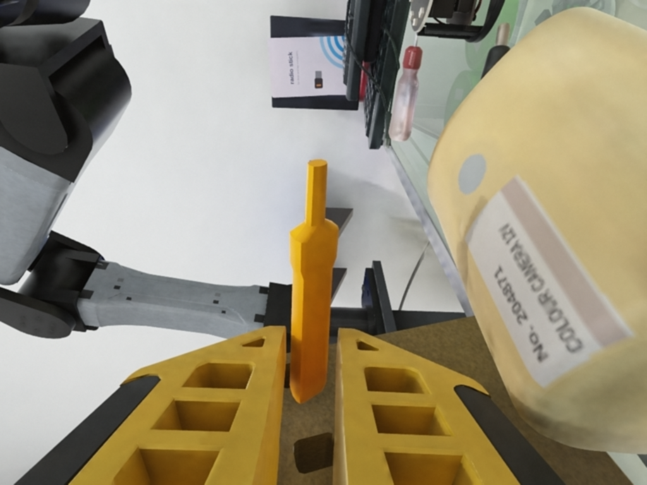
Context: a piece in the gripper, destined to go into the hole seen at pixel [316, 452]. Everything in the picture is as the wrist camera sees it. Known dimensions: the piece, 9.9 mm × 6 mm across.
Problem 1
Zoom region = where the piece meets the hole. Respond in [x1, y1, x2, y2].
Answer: [170, 235, 420, 485]
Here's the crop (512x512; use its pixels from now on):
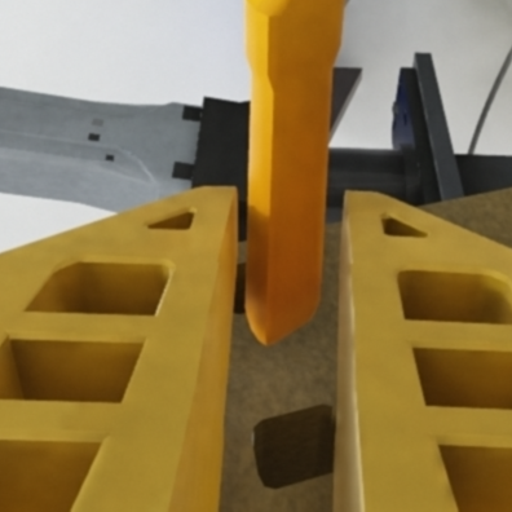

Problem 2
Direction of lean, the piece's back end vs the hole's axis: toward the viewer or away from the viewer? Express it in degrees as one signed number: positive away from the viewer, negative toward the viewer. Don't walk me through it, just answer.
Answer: +0.5

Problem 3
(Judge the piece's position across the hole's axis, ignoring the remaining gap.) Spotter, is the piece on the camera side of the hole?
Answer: No

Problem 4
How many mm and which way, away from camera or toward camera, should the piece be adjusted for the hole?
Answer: 9.4 mm toward the camera.

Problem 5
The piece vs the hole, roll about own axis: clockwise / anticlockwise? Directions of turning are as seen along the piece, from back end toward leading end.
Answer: anticlockwise

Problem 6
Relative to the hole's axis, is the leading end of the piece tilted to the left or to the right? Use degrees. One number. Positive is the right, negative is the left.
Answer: +0.1

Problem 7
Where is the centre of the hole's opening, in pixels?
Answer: (300, 444)

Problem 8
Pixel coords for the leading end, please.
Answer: (282, 317)

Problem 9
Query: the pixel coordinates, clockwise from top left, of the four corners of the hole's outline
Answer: (248, 423), (335, 400), (354, 466), (261, 493)

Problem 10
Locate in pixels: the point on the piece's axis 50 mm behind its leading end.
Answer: (292, 33)

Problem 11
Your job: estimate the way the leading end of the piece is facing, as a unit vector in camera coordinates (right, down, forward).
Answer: [-0.05, 0.80, 0.60]

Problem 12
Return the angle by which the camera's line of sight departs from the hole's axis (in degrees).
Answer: 22.5°

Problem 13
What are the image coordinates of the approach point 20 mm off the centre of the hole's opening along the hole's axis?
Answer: (305, 374)

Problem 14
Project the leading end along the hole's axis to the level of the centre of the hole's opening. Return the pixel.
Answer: (280, 377)

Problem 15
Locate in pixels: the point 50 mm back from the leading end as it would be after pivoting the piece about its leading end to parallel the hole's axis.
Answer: (293, 36)
